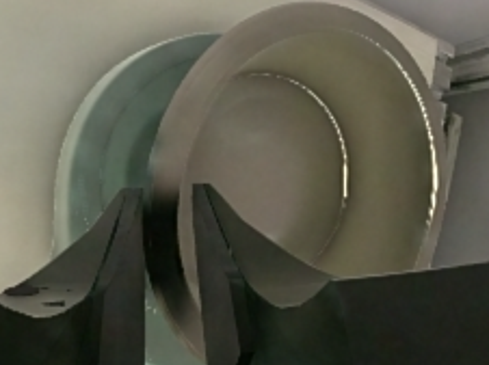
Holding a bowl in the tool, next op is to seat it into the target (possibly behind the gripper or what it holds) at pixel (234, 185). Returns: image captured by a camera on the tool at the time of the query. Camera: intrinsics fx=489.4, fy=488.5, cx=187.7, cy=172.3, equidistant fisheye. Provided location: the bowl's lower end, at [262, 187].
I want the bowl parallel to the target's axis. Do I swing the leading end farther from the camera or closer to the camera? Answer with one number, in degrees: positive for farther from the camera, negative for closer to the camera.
+14
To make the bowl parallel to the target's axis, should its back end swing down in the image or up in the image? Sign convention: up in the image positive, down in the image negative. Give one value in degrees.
+5
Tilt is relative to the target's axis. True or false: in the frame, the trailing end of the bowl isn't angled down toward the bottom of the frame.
False
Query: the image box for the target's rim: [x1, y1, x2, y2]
[100, 53, 350, 314]
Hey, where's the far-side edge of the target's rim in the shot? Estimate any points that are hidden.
[350, 196]
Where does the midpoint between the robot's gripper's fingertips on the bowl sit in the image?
[166, 176]
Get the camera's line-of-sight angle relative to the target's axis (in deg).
18
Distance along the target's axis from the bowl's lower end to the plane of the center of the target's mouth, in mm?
Can't tell exactly at this size: roughly 29 to 53 mm. A closer look would help.
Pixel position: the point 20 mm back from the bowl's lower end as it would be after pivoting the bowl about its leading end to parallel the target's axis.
[281, 189]
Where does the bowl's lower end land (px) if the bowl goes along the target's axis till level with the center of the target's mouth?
[236, 185]
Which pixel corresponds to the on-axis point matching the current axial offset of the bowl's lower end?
[260, 187]
